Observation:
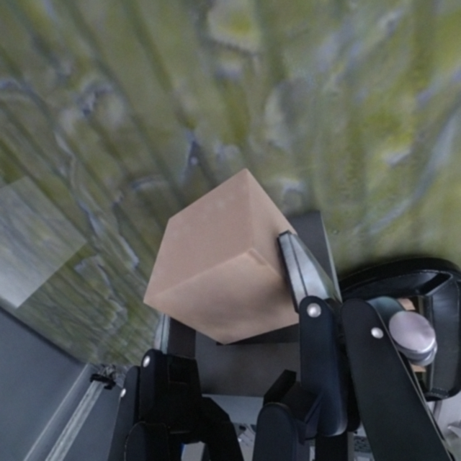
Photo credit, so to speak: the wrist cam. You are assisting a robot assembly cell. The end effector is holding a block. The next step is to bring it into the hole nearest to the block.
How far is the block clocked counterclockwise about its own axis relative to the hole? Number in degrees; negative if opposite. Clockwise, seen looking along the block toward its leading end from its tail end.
6

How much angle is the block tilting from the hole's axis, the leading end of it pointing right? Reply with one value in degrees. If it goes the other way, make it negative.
14

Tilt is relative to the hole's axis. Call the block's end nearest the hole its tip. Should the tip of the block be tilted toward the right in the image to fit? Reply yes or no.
no

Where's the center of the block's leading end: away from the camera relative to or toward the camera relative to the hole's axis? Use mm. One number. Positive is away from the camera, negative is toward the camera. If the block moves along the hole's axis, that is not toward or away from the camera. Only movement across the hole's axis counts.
-2.4

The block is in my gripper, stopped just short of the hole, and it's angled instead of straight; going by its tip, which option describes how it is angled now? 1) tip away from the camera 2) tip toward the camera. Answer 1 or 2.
1

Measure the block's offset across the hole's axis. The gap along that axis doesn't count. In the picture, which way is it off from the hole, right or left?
right

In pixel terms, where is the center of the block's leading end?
(262, 285)

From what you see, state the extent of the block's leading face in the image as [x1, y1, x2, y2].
[223, 232, 321, 345]

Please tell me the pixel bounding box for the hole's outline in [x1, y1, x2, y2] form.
[215, 259, 318, 345]

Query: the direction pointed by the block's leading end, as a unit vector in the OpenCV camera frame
[0.60, 0.59, 0.54]

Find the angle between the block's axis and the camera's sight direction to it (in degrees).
43°

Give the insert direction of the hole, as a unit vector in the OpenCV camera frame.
[0.42, 0.76, 0.49]

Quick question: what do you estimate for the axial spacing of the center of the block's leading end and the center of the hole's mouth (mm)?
14.9 mm

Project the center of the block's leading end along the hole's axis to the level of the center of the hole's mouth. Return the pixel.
(270, 300)
